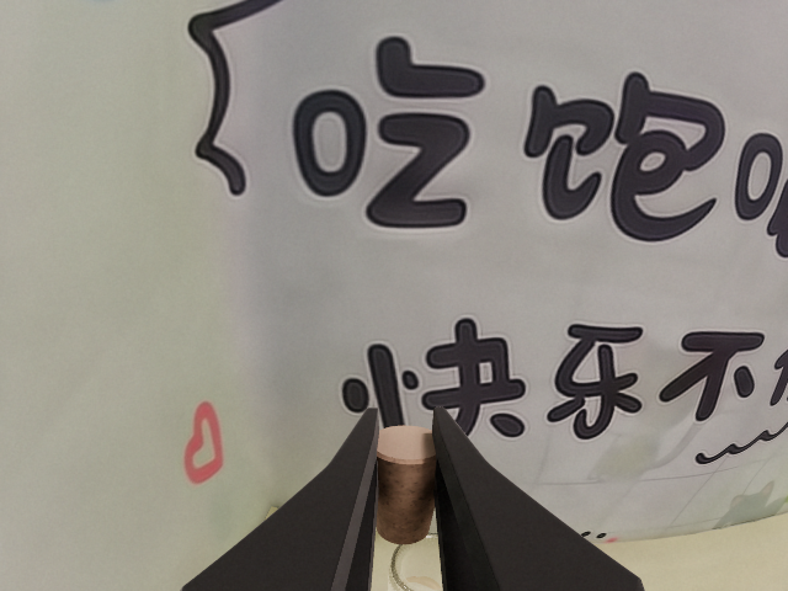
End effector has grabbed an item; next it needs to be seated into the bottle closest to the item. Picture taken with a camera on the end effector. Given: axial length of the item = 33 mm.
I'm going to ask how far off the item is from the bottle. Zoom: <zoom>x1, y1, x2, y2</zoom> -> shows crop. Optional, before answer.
<zoom>300, 341, 550, 591</zoom>
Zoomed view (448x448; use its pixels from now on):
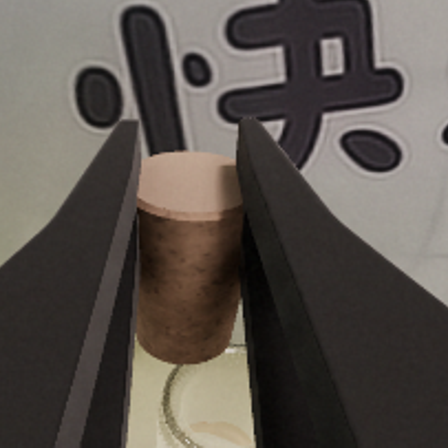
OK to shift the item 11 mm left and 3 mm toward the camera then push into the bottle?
Not yet. That move goes the wrong way. Swing the item's upper end 4 degrees right and 22 degrees toward the camera, pivoting on its lower end. Move the item 11 mm right and 3 mm toward the camera. Then guide it straight in.
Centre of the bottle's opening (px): [233, 398]
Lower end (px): [183, 337]
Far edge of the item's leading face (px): [192, 310]
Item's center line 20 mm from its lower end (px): [188, 249]
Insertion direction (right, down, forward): [-0.03, 0.88, 0.48]
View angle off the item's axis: 49 degrees
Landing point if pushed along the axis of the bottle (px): [178, 377]
